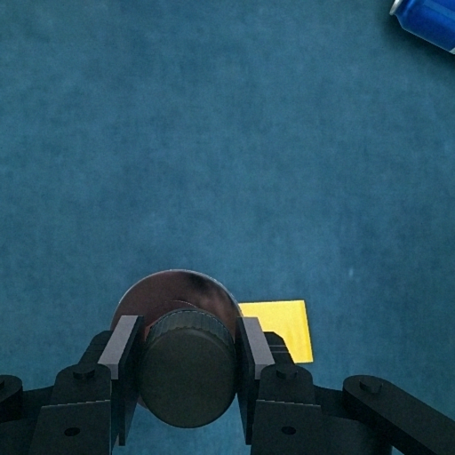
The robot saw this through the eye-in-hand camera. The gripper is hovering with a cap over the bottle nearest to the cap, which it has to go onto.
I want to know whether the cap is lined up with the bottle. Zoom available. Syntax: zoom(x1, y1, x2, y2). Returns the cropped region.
zoom(80, 260, 250, 430)
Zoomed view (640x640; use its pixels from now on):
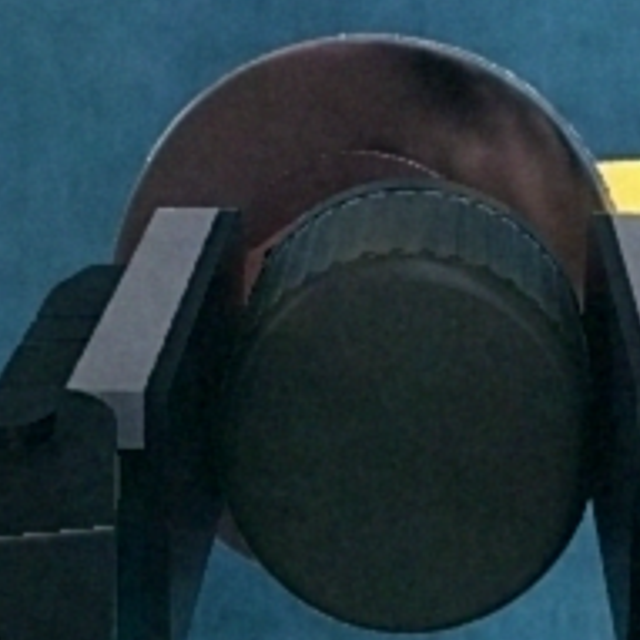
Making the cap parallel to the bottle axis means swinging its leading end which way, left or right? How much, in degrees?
Left, 1.4°
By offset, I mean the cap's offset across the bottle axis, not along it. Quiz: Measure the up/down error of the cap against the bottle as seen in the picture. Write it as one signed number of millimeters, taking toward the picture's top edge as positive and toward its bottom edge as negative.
-2.3 mm
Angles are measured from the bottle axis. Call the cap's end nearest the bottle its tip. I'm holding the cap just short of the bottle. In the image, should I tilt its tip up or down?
Down
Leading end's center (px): [414, 353]
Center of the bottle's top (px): [354, 321]
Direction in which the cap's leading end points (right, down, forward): [-0.05, -0.11, 0.99]
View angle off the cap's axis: 21.2°
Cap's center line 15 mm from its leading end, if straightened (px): [414, 366]
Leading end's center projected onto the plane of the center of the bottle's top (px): [414, 349]
